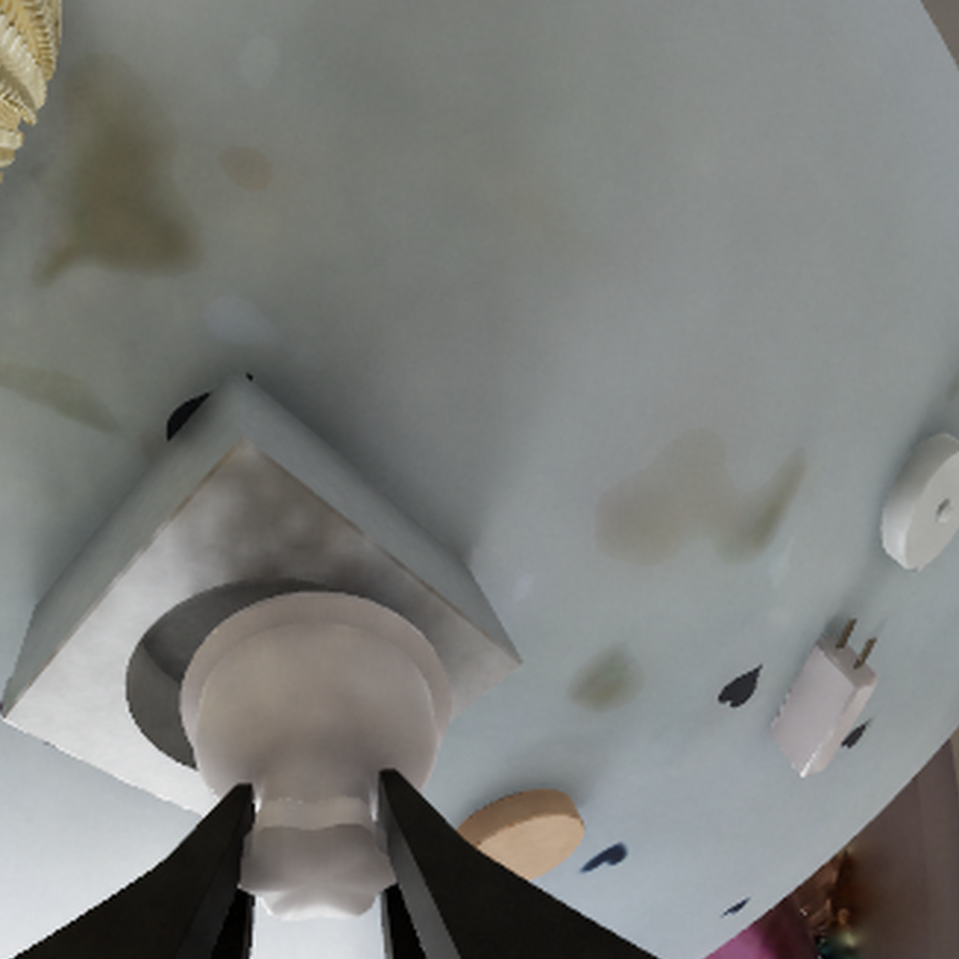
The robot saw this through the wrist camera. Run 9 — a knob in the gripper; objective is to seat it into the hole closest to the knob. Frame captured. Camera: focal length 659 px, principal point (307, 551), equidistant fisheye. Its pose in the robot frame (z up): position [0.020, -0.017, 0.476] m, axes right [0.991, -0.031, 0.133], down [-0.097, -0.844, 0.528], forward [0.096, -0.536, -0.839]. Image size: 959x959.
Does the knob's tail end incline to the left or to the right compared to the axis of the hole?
left
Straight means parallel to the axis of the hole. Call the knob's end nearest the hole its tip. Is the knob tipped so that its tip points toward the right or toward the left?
Its tip points toward the right.
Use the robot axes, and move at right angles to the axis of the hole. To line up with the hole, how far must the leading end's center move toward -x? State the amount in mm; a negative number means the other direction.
+9.5
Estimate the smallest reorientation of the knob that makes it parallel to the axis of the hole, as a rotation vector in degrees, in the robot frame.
[8, 8, 0]
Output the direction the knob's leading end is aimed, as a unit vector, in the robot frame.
[0.13, -0.14, -0.98]
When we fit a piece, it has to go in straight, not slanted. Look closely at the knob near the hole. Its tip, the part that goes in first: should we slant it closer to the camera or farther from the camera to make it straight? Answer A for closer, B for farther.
A
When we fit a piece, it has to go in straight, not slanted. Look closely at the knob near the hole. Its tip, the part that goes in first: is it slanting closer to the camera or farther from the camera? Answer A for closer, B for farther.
B
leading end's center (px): (315, 707)
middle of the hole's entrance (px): (265, 693)
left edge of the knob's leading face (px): (186, 716)
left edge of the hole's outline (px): (129, 712)
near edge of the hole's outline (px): (244, 579)
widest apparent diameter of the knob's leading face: 263 px
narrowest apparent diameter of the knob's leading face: 208 px
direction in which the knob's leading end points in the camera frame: [0.01, -0.41, 0.91]
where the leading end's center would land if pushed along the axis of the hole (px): (311, 687)
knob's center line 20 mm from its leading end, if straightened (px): (331, 786)
